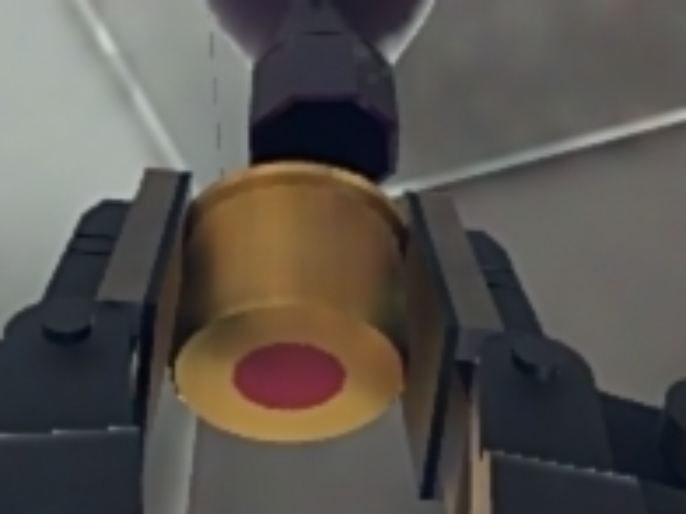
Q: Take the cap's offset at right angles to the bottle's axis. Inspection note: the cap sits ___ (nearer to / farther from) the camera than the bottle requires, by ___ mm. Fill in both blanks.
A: Nearer to, 3 mm

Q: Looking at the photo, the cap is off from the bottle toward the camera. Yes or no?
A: Yes

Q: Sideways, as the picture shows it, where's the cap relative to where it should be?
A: Too far left

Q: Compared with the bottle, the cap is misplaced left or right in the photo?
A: Left
